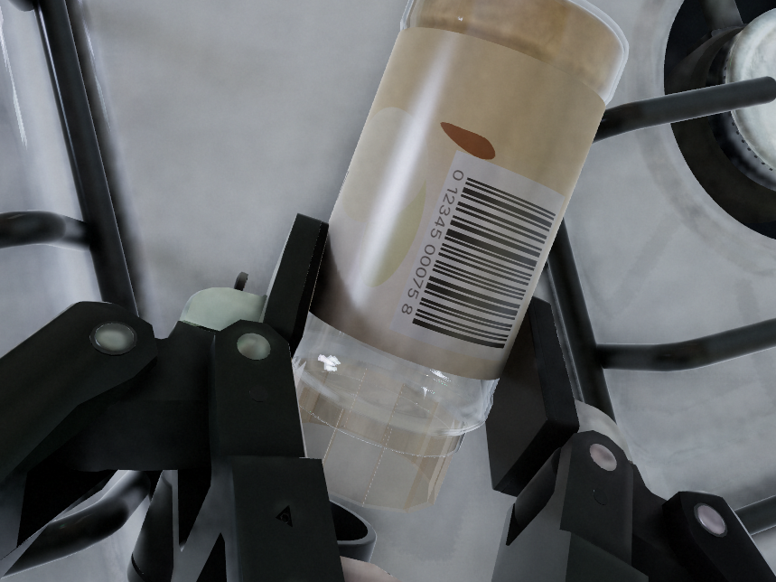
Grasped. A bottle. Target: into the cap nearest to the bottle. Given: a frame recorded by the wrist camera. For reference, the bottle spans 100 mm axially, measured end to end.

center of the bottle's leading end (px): (352, 461)
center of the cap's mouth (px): (272, 500)
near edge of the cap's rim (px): (258, 524)
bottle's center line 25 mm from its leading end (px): (393, 352)
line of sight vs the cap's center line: 78°
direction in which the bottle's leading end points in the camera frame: [-0.35, 0.93, 0.05]
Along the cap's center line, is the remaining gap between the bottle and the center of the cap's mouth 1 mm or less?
no
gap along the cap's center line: 10.6 mm
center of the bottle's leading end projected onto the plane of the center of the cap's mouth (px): (336, 512)
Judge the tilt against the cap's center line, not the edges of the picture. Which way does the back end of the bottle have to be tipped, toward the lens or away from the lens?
Away from the lens
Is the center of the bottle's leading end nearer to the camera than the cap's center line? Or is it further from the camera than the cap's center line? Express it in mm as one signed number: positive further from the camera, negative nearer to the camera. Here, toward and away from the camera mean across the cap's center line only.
7.1
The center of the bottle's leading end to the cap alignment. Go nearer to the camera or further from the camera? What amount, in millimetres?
nearer, 7.1 mm
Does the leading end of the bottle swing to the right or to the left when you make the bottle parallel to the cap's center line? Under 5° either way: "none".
none
